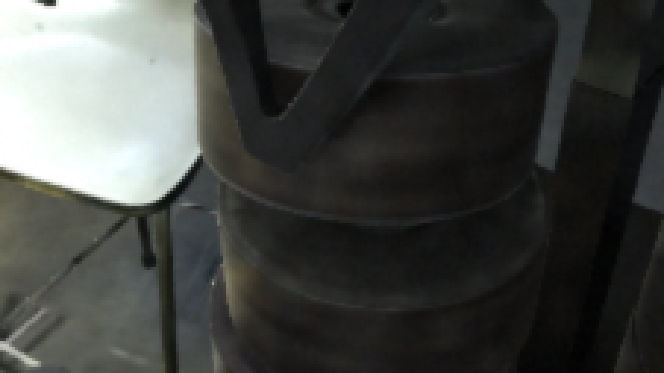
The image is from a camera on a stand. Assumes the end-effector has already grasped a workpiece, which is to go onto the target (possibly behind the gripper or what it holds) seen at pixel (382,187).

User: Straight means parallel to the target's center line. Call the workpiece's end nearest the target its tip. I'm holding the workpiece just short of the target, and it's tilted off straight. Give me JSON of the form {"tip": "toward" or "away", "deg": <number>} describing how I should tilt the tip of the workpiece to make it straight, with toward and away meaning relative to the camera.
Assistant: {"tip": "away", "deg": 8}

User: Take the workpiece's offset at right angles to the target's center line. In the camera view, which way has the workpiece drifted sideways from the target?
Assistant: To the left

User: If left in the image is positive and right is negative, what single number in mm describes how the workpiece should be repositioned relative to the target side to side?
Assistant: -5.8 mm

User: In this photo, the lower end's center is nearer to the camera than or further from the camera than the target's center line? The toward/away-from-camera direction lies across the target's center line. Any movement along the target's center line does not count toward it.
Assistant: further

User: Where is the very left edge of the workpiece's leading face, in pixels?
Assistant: x=200, y=126

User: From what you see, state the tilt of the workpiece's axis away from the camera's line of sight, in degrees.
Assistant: 63°

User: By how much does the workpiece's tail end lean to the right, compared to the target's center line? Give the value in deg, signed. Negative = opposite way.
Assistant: 3

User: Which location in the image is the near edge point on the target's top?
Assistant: x=381, y=309

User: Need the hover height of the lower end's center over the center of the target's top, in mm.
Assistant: 11.0 mm

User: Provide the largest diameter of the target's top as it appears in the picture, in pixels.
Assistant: 339 px

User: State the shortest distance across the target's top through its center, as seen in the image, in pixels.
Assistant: 208 px

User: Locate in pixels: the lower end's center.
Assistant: x=364, y=137

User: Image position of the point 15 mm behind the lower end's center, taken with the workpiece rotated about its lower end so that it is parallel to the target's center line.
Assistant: x=365, y=93

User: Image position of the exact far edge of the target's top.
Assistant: x=383, y=98

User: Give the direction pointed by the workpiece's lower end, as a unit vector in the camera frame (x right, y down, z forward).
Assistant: [-0.03, 0.87, 0.49]

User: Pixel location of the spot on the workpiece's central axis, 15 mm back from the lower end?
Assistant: x=367, y=90

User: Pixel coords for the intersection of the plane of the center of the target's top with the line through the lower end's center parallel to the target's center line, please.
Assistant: x=363, y=167
